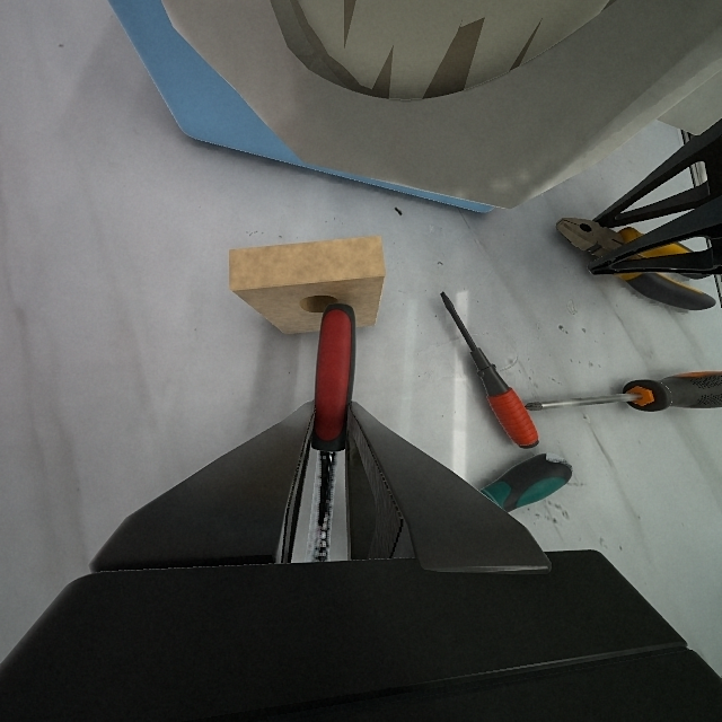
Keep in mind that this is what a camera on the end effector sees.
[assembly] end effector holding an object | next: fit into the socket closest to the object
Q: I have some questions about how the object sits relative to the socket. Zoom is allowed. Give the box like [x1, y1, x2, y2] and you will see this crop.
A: [250, 270, 420, 440]
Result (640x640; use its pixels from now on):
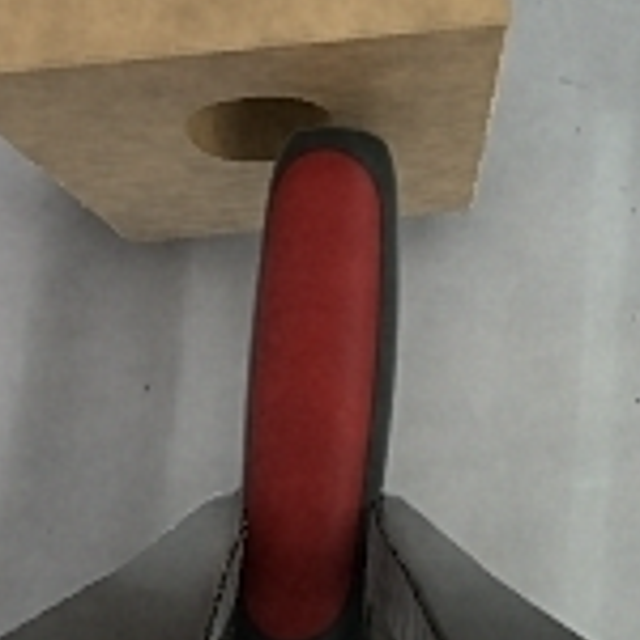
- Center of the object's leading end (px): (340, 134)
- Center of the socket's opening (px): (263, 132)
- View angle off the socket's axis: 66°
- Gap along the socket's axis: 0.9 mm
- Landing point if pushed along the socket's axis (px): (339, 127)
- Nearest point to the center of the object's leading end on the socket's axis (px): (263, 139)
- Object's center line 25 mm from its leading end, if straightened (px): (358, 317)
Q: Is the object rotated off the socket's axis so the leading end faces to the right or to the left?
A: Right
